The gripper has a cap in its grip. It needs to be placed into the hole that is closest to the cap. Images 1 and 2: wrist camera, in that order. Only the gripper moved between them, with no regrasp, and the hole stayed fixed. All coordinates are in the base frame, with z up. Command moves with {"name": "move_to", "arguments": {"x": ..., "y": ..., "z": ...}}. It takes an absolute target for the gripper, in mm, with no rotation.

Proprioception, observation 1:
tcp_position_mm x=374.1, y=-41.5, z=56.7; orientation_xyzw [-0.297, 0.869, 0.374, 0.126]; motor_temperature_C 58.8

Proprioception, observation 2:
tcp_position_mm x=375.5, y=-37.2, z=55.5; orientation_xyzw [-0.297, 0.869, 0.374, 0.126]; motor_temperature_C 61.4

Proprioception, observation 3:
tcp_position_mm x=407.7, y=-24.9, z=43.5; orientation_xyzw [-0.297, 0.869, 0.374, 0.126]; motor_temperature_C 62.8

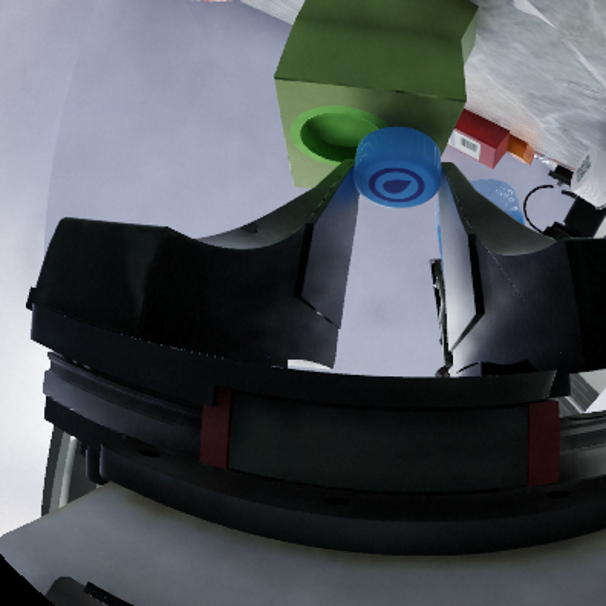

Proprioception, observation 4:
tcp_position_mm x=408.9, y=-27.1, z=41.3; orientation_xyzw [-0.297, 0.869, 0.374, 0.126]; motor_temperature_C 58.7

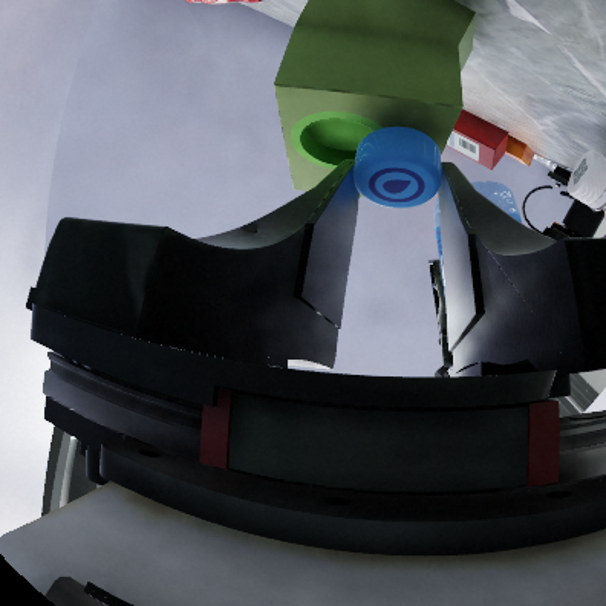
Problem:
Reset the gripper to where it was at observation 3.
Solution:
{"name": "move_to", "arguments": {"x": 407.7, "y": -24.9, "z": 43.5}}
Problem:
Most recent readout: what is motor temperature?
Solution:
58.7 C
